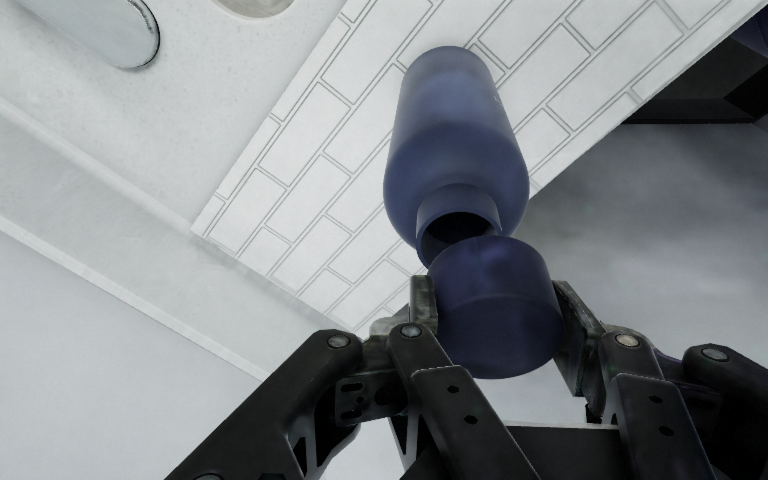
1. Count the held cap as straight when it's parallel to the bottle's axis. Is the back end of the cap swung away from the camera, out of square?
Yes

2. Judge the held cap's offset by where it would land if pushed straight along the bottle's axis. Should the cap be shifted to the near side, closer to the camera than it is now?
No

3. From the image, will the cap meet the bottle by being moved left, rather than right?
Yes
